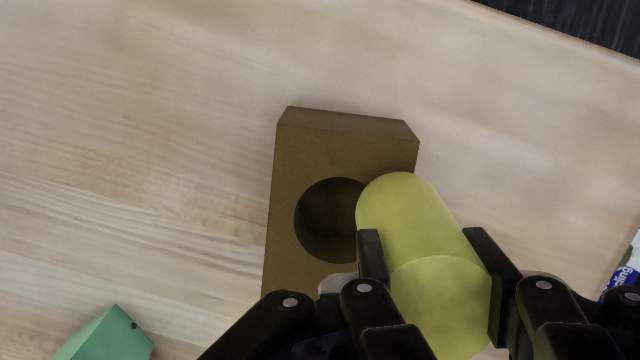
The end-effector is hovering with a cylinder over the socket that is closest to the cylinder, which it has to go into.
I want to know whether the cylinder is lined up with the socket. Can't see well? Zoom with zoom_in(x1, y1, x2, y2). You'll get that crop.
zoom_in(260, 0, 620, 360)
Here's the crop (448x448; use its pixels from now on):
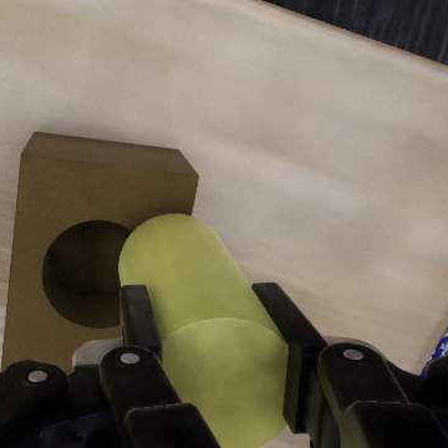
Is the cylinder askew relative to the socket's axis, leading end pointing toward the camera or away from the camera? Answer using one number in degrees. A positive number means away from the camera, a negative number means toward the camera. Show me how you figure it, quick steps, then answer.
If it were straight, the cylinder would be seen about 23° from end-on
It's seen about 24° from end-on
Its back end leans 24 - 23 = 1° away from the camera, so its leading end points toward the camera
Answer: -1
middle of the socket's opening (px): (98, 276)
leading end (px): (171, 265)
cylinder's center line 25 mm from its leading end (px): (182, 296)
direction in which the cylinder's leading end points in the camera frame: [0.02, -0.31, 0.95]
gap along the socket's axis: 3.3 mm
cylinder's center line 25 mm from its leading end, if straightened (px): (182, 295)
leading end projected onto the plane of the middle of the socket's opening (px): (170, 262)
